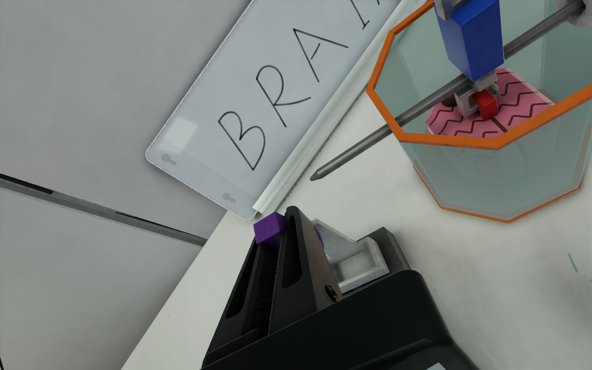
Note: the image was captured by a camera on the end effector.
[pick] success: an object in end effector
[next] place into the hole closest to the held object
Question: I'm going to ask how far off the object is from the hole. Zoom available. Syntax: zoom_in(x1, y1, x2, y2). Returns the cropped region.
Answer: zoom_in(210, 180, 400, 370)
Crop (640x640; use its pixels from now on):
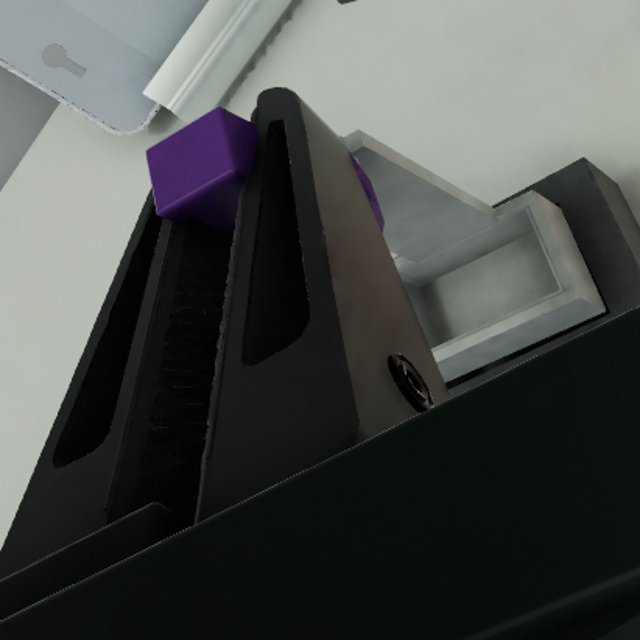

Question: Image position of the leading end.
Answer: (502, 295)

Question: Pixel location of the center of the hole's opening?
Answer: (499, 296)

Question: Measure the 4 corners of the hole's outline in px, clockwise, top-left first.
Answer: (401, 281), (557, 199), (610, 313), (440, 393)

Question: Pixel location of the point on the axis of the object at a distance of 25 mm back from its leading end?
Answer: (450, 273)

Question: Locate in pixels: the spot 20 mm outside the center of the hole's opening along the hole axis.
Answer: (458, 278)

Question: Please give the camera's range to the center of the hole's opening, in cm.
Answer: 22.9 cm

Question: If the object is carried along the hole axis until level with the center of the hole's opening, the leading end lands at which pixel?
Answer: (507, 298)

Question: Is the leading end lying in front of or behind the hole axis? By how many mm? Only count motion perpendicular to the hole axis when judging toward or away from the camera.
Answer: 1.9 mm in front

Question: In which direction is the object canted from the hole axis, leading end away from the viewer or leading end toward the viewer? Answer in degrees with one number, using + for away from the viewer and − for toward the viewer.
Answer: 1

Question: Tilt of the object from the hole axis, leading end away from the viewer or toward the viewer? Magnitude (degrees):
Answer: 1° away

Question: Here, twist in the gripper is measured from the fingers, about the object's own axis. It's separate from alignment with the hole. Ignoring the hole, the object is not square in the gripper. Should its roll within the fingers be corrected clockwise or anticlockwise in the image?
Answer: Anticlockwise

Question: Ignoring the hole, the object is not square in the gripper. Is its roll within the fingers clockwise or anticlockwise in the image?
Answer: Clockwise

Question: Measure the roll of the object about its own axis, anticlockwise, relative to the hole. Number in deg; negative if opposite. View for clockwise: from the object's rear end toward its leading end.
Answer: -1

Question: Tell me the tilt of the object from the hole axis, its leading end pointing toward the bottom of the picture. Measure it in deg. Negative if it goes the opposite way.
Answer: 0
